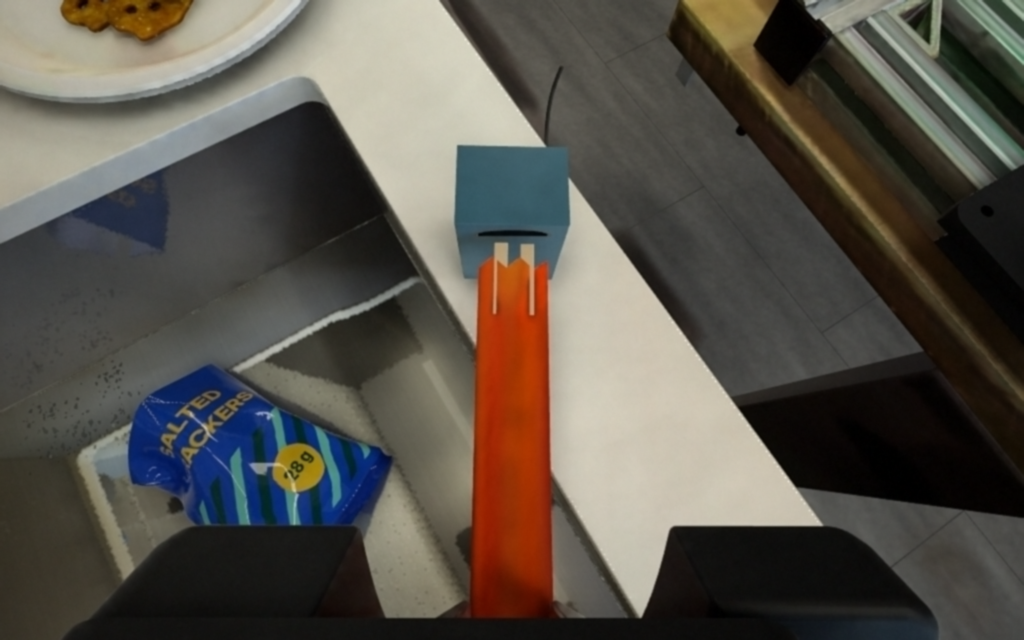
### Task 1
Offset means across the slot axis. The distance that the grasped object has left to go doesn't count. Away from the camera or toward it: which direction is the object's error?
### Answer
Toward the camera.
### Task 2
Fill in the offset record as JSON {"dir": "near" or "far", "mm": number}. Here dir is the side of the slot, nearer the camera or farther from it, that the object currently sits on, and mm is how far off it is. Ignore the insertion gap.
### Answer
{"dir": "near", "mm": 1.5}
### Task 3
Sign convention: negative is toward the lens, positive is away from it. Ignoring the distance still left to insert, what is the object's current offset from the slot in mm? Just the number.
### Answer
-1.5
